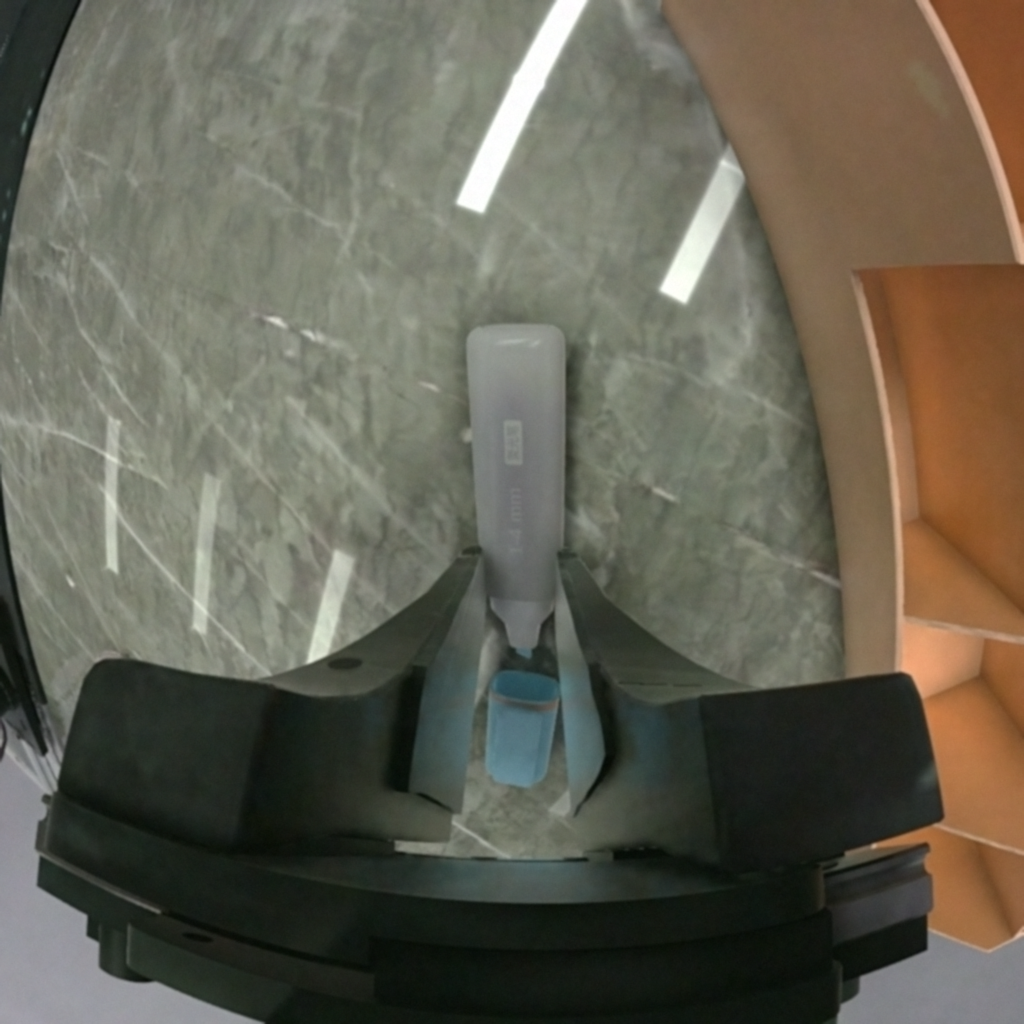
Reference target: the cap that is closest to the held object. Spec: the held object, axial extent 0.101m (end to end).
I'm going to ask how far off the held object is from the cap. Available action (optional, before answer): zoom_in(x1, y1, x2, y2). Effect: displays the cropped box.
zoom_in(430, 560, 640, 770)
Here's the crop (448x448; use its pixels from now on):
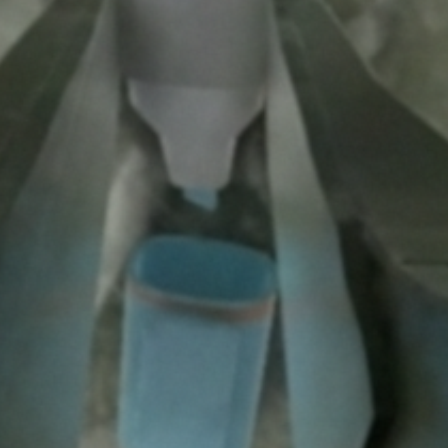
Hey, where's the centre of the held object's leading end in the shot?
(205, 205)
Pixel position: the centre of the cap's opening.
(203, 270)
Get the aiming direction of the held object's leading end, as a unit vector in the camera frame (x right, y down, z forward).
[0.03, 0.89, 0.46]
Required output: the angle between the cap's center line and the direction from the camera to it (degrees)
48
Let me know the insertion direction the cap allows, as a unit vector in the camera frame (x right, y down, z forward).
[-0.06, 0.92, 0.39]
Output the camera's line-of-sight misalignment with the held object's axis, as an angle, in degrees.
47
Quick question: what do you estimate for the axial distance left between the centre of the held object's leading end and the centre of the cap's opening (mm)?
11.2
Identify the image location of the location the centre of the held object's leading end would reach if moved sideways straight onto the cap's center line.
(209, 215)
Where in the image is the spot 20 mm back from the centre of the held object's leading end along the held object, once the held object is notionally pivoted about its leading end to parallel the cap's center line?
(217, 95)
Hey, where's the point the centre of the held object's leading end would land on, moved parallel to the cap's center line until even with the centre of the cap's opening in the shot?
(200, 260)
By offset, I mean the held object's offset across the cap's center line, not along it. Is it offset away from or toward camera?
Away
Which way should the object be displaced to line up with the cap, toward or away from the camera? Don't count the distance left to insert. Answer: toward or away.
toward
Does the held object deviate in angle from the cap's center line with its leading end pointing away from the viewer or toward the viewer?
Away
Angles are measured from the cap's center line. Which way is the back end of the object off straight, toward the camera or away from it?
Toward the camera, by 5°.
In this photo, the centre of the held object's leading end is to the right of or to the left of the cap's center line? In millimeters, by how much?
0.6 mm left
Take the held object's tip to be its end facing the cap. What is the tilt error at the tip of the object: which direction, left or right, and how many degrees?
Right, 5°
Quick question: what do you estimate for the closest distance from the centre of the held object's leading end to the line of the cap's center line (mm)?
2.4
